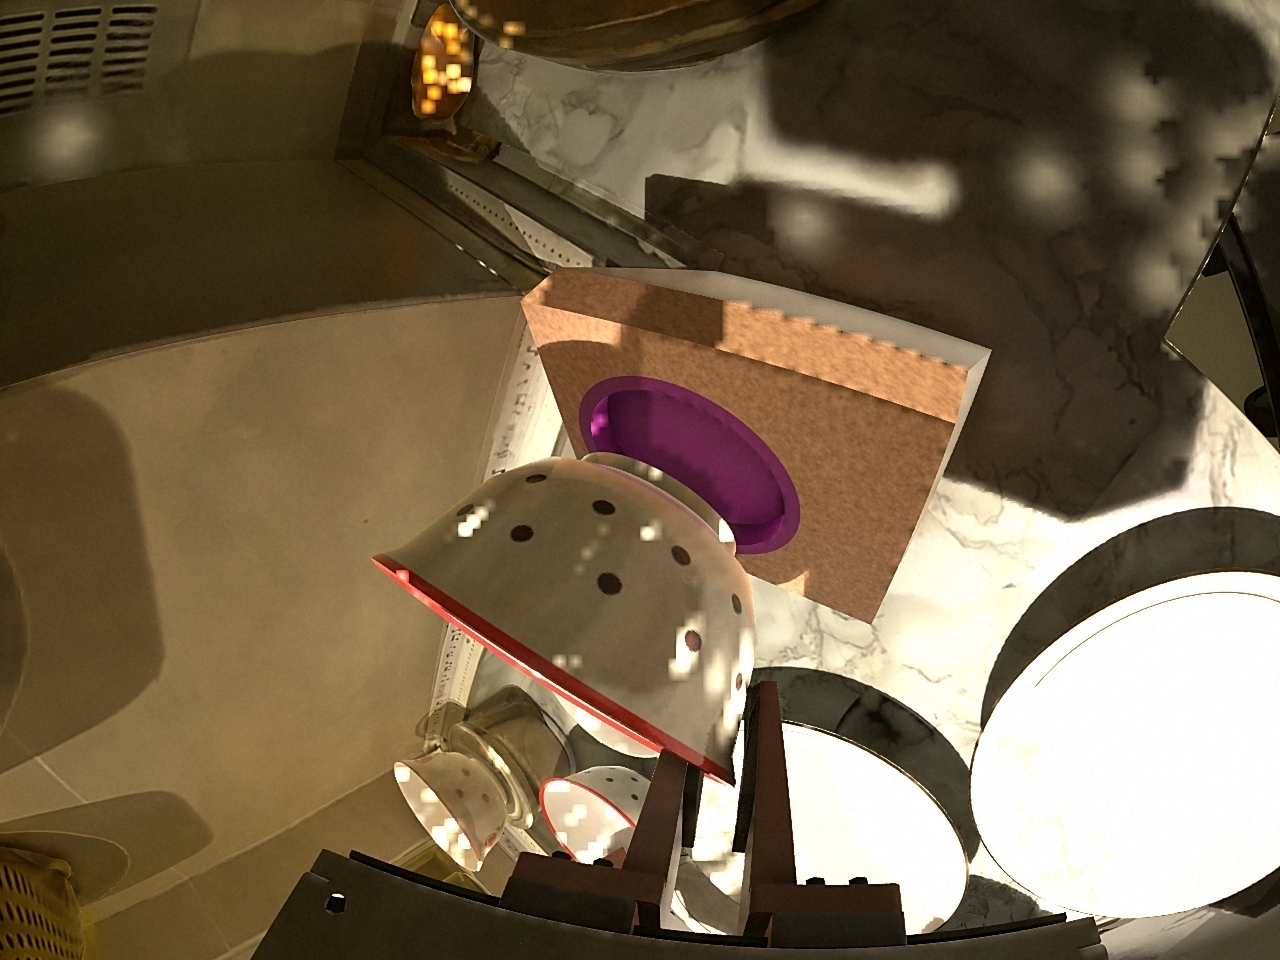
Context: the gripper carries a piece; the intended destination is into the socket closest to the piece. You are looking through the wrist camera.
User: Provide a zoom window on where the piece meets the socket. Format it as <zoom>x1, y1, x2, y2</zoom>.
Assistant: <zoom>420, 300, 960, 840</zoom>
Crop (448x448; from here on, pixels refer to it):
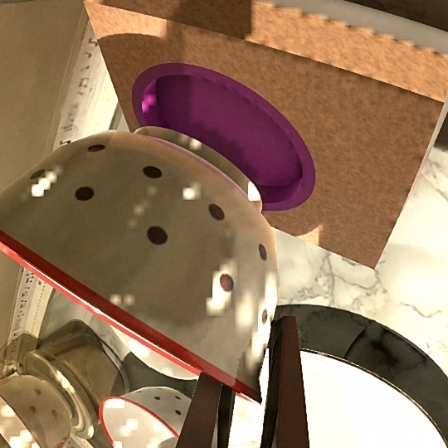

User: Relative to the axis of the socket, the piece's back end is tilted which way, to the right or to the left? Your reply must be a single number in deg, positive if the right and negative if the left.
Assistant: +2

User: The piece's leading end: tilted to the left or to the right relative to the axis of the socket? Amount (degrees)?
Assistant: left, 2°

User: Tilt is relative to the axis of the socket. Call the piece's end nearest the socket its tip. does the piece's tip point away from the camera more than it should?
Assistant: no

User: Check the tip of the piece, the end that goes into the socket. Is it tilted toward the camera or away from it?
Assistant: Toward the camera

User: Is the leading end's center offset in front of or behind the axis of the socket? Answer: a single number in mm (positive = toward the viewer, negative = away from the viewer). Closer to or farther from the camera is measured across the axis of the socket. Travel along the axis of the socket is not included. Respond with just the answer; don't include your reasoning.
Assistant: +16

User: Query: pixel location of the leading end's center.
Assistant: [195, 175]

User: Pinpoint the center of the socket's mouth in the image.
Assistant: [218, 145]

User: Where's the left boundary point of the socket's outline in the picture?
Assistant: [143, 94]

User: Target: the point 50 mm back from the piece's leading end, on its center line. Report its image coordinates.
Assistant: [120, 293]

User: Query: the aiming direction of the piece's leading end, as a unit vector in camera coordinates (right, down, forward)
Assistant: [0.50, -0.77, 0.39]

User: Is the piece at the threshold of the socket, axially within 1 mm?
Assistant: no

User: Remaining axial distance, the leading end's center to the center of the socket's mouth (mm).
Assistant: 25 mm

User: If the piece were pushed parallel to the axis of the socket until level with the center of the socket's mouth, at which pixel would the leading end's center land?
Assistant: [227, 127]
